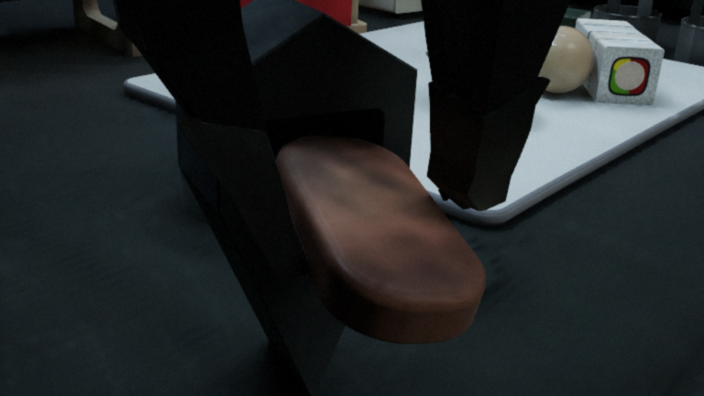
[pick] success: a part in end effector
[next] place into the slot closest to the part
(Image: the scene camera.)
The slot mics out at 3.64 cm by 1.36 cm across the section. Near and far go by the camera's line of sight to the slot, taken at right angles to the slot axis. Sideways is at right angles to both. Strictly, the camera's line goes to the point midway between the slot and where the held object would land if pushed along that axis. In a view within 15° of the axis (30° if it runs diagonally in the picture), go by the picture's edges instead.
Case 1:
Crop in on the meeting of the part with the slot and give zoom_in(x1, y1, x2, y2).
zoom_in(210, 10, 580, 380)
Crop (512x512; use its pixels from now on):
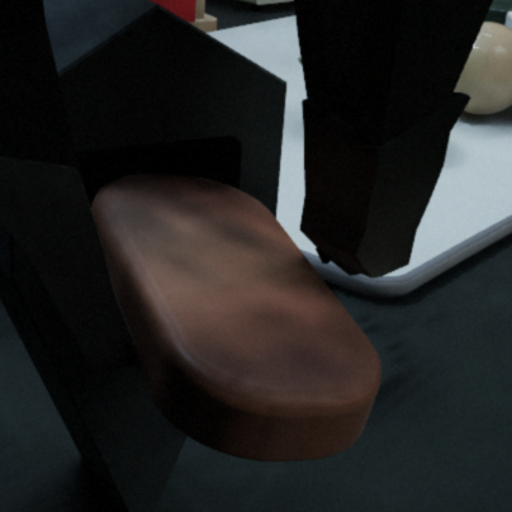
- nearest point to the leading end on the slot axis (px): (157, 182)
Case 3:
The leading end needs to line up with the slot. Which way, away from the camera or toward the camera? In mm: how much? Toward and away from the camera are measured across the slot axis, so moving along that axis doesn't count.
toward, 2.0 mm
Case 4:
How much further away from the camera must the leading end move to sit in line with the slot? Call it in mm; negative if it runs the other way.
-2.0
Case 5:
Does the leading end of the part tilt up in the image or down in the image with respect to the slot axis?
up
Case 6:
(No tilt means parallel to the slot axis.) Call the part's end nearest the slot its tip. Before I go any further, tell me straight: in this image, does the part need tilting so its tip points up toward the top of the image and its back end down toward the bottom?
No
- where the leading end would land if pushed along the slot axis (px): (155, 192)
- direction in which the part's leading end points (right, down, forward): [-0.32, -0.52, 0.79]
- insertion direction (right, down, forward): [-0.46, -0.38, 0.81]
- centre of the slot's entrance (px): (153, 179)
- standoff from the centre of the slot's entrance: 1.6 mm
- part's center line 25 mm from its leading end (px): (203, 268)
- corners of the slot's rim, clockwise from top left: (60, 154), (242, 134), (238, 202), (60, 227)
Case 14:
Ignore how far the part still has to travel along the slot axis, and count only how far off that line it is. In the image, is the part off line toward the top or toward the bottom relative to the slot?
Toward the bottom
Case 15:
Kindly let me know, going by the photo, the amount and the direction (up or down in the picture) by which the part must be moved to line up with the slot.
Up, 1.8 mm
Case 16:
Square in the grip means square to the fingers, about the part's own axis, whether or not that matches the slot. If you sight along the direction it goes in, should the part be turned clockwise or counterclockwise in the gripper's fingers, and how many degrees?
Counterclockwise, 16 degrees
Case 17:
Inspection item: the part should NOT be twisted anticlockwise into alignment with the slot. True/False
False
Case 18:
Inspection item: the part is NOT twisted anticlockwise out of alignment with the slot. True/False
True
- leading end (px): (159, 195)
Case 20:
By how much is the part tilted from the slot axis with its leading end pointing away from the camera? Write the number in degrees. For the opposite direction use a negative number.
+1
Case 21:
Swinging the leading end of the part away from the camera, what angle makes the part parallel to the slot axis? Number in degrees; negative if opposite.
-1
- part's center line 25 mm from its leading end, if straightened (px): (224, 245)
